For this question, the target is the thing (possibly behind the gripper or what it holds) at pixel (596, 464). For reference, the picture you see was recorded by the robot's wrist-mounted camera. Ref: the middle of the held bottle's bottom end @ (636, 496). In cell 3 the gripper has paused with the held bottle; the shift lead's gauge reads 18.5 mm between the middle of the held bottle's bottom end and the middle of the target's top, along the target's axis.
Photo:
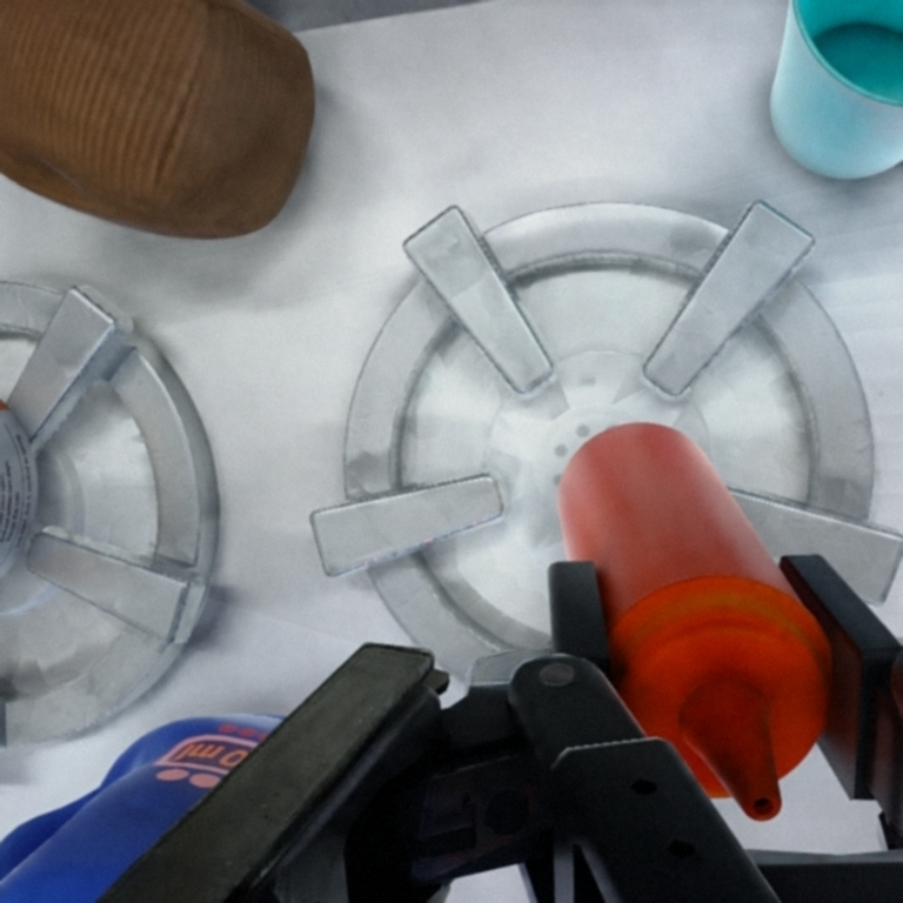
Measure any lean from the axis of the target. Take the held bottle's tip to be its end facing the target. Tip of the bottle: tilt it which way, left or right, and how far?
7.0° to the right

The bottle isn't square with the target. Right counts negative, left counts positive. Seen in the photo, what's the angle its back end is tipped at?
-7.0°

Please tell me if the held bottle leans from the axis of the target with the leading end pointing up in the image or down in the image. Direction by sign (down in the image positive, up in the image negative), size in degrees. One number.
-16.3

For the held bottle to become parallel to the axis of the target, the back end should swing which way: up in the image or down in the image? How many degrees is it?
16.3° up

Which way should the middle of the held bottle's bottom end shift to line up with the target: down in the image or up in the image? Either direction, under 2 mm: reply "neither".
up

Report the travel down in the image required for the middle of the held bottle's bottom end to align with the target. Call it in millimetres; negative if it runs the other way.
-7.0

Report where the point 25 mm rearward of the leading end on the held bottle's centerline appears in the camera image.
(652, 536)

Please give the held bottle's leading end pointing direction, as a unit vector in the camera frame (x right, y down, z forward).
[0.05, -0.28, 0.96]

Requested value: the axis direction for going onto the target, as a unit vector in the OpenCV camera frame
[0.18, 0.00, 0.98]

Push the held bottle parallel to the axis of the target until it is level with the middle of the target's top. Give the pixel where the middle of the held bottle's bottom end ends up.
(636, 492)

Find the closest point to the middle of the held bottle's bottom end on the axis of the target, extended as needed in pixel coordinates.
(593, 465)
